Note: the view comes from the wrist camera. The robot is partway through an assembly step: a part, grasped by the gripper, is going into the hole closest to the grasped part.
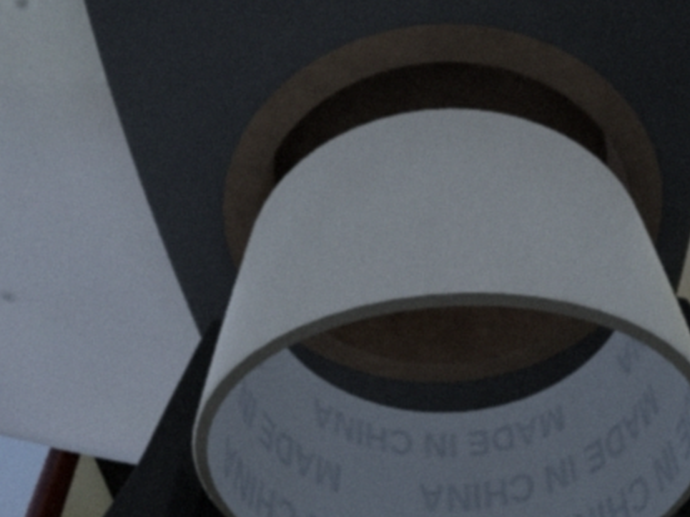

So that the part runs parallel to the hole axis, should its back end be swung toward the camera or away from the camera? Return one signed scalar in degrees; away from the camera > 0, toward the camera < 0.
1
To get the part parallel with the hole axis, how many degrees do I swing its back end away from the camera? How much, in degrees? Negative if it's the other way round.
1
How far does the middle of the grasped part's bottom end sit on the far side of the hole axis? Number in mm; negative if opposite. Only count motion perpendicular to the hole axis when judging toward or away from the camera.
0.6
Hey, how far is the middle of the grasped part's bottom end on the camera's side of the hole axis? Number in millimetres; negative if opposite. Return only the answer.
-0.6
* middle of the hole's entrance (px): (445, 238)
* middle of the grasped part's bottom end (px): (448, 293)
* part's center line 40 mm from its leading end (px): (457, 462)
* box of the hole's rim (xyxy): [256, 62, 629, 363]
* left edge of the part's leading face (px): (252, 305)
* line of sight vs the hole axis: 38°
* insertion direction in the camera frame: [-0.04, -0.67, 0.74]
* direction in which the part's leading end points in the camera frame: [-0.04, -0.66, 0.75]
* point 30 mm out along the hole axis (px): (451, 338)
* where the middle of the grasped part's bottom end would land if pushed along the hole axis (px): (445, 240)
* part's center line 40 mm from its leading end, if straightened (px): (459, 465)
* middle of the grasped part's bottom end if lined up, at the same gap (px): (448, 291)
